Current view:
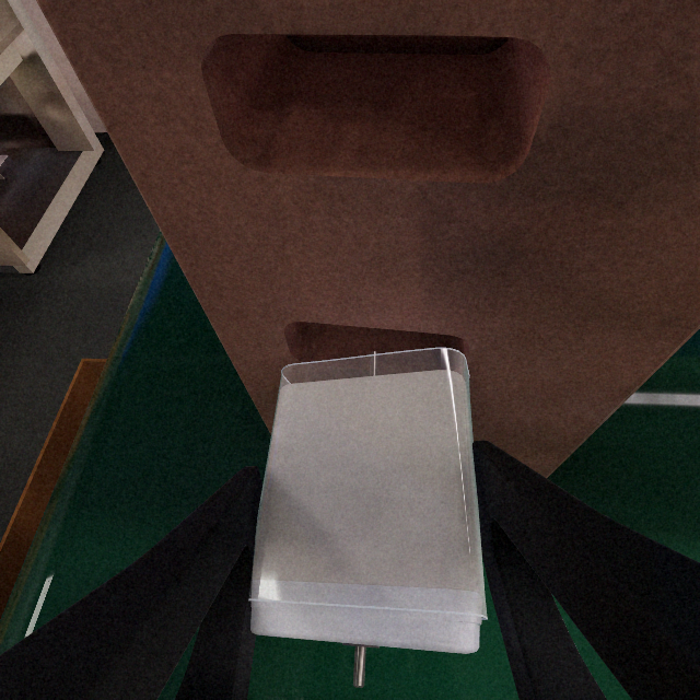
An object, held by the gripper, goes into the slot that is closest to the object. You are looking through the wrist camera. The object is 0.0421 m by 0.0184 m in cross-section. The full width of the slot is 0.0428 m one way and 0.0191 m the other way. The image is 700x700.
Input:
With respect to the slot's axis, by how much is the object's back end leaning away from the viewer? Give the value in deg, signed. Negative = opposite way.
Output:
0.3
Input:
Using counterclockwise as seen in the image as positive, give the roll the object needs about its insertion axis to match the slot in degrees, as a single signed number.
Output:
-15.4
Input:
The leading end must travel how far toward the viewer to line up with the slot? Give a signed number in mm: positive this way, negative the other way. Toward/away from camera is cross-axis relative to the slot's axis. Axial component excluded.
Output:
0
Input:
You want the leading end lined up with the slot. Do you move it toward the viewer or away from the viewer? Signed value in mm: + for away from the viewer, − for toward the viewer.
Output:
0
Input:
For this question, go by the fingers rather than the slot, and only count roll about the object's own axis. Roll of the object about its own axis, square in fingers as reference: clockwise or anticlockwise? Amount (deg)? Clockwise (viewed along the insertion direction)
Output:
Anticlockwise, 15.7°
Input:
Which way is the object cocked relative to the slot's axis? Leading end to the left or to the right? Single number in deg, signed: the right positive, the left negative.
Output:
-4.4
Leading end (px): [374, 352]
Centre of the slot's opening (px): [374, 351]
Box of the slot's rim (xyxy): [284, 322, 469, 377]
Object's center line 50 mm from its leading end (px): [363, 591]
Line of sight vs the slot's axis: 58.0°
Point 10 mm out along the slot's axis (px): [369, 388]
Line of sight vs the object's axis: 58.6°
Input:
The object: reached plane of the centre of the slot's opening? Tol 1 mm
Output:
Yes
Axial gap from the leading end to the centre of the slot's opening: 0 mm
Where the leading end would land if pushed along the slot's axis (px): [374, 350]
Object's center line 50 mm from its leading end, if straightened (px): [341, 588]
